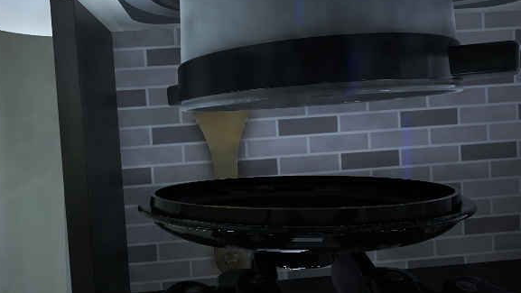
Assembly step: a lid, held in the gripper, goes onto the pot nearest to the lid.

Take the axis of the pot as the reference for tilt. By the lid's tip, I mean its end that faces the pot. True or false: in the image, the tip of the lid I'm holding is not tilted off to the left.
True

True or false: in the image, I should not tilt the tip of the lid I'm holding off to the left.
False

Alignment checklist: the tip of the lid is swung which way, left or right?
right

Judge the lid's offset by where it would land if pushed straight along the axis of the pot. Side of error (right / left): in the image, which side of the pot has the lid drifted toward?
Left

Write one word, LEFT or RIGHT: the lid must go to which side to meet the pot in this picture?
RIGHT

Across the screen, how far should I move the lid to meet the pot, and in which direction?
8.9 mm to the right

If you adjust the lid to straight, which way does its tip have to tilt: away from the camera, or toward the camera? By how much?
Toward the camera, 4 degrees
